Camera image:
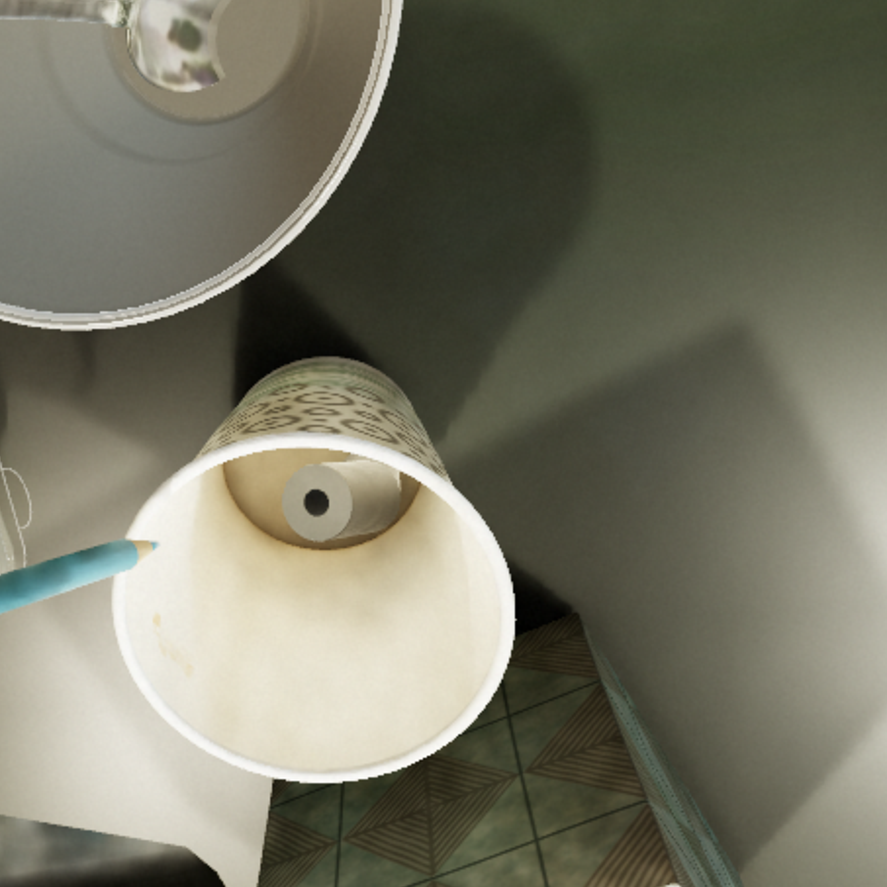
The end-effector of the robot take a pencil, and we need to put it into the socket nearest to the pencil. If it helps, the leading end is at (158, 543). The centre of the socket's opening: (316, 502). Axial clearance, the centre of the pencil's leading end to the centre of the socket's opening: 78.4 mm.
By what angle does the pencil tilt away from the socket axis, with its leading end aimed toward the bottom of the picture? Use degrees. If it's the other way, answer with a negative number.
-4.8
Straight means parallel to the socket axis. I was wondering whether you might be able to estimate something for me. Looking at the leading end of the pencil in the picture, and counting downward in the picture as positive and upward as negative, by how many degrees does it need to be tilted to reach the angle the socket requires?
+4.8°
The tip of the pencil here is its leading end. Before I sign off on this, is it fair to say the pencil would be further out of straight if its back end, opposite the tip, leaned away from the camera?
No
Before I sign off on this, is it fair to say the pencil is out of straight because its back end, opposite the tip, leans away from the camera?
No
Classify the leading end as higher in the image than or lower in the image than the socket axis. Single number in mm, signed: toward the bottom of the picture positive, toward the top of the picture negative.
+4.9
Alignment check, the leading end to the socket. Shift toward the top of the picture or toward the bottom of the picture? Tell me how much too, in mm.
4.9 mm up
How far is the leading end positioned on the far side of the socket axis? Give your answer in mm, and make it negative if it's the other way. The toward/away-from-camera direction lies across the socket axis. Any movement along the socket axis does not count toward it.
-0.7
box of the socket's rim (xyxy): [303, 489, 329, 516]
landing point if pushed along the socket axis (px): (321, 520)
